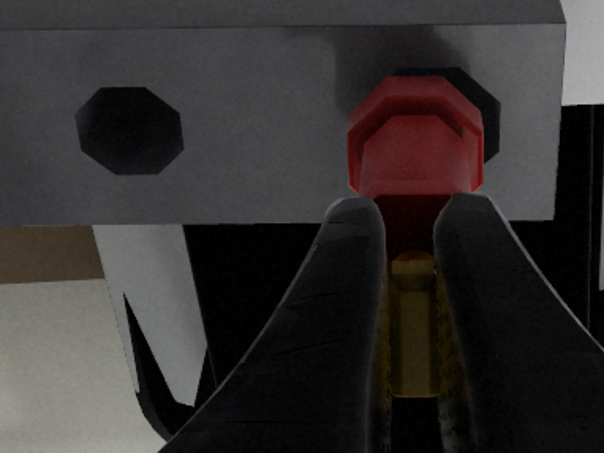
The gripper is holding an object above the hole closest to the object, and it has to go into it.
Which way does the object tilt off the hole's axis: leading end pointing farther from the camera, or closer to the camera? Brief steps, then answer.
Leading end at (415, 134)
50 mm back along its center line: (414, 318)
If it were straight, that would be at (419, 388)
The difference has a component of 63.8 px closer to the camera
At about 6.99 px/mm, that's 63.8 / 6.99 = 9.1 mm
Its tail end leans asin(9.1 / 50) = 10° that way, so its leading end points farther from the camera
So: farther
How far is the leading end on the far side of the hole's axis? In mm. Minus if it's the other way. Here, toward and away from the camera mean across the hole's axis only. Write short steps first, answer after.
Leading end at (415, 134), hole at (429, 128)
Gap along the axis ≈ 6.0 mm
Pushed straight in, it lands at (415, 113)
Its miss has a component of 15.9 px closer to the camera
Scale that way ≈ 5.55 px/mm
Offset = 15.9 / 5.55 = 2.9 mm
So: -2.9
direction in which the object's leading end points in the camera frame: [0.01, -0.33, 0.94]
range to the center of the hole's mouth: 16.9 cm
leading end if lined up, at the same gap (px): (430, 150)
